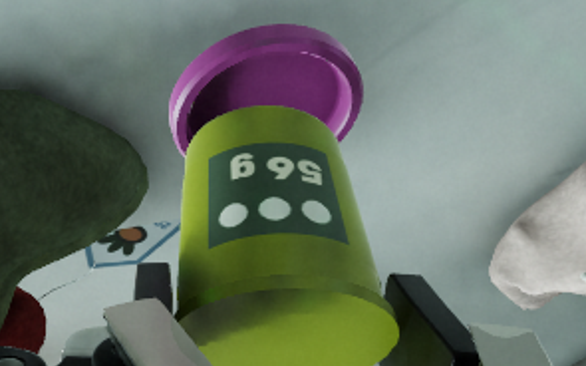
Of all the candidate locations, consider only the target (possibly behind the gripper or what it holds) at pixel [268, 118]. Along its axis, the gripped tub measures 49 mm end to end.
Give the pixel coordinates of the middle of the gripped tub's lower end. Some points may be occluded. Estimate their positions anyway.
(261, 155)
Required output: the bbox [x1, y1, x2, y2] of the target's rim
[187, 53, 349, 173]
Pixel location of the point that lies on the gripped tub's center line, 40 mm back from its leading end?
(270, 302)
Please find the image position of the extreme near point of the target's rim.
(251, 58)
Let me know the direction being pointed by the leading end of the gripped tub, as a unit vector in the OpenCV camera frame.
[0.02, -0.83, 0.56]
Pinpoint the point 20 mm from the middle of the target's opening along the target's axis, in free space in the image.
(287, 176)
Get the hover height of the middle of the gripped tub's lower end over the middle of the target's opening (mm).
14.6 mm
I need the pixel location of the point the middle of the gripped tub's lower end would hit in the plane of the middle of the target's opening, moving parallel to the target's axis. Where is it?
(249, 113)
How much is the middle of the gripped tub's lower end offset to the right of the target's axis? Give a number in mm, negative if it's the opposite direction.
-4.4
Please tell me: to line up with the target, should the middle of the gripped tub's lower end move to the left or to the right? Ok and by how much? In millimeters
Right, 4.4 mm
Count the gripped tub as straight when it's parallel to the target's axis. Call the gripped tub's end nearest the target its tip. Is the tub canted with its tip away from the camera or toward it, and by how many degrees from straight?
Tip toward the camera, 2°
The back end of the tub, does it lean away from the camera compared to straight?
Yes
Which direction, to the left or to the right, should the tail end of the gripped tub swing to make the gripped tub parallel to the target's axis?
Right
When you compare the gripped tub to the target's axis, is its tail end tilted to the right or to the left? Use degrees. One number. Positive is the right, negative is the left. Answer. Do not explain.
-10
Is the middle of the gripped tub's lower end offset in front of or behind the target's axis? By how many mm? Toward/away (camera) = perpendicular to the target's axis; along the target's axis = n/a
In front, 3.9 mm
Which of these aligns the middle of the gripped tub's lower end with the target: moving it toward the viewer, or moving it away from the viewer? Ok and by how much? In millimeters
Away, 3.9 mm
